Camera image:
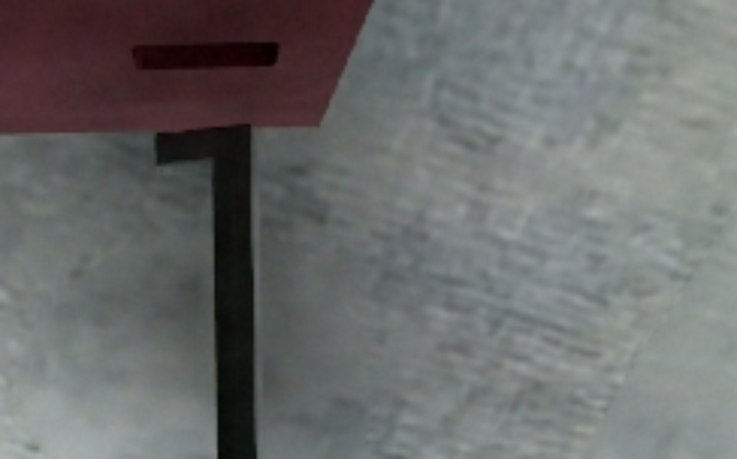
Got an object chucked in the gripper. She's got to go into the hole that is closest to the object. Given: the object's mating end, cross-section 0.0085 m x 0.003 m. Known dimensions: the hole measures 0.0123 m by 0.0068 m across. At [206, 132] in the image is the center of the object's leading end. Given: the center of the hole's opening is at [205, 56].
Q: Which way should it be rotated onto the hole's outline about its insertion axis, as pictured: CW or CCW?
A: CW
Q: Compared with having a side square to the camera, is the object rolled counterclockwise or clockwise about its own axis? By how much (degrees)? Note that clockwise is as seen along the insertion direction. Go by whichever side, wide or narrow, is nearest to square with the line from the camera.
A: 14° counterclockwise
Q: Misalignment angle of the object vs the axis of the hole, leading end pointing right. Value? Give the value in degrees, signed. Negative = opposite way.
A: 0
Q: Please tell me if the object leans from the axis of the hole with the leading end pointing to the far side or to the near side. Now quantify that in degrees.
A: 7° to the far side
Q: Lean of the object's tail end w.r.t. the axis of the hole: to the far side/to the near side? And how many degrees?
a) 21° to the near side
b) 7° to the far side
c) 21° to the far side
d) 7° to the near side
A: d
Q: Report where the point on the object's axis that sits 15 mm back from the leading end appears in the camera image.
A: [209, 306]
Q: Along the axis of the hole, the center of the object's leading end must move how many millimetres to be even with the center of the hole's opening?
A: 6 mm
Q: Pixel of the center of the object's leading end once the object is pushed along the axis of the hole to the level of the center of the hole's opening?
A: [204, 56]
